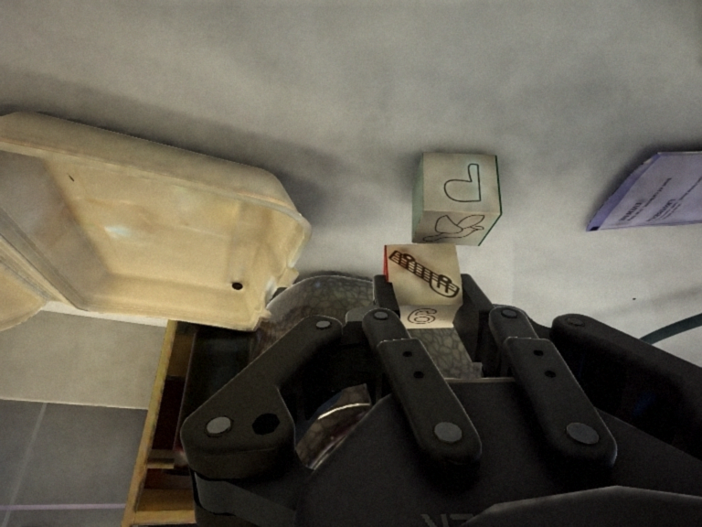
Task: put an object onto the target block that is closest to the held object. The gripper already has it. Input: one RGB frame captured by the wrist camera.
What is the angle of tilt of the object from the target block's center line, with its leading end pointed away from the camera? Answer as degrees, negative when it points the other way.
4

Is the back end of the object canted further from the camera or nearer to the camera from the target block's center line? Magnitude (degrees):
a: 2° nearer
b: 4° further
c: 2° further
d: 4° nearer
d
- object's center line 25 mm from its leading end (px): (421, 309)
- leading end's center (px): (416, 259)

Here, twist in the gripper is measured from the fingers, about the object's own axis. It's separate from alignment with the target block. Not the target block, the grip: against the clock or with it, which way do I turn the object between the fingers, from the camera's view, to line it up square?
with

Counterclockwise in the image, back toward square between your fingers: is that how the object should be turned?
No

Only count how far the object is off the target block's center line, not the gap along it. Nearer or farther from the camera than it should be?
farther

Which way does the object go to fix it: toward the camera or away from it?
Toward the camera, 15.5 mm.
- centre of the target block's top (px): (453, 230)
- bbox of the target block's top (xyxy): [411, 210, 503, 246]
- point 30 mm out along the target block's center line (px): (457, 296)
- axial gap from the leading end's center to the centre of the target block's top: 6.1 mm

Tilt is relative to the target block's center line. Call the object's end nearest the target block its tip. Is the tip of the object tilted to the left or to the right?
The tip is tilted to the left.

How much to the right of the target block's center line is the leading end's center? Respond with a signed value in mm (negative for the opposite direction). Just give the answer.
-16.5

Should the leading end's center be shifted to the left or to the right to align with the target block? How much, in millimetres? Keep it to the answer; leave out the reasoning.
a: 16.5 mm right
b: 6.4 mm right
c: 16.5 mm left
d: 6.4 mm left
a

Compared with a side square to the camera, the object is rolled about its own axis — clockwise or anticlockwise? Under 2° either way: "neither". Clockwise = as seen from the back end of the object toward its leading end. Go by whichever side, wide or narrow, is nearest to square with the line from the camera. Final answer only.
clockwise
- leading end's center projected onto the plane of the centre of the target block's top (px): (416, 247)

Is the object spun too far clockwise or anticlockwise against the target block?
anticlockwise

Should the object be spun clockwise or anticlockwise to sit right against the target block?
clockwise
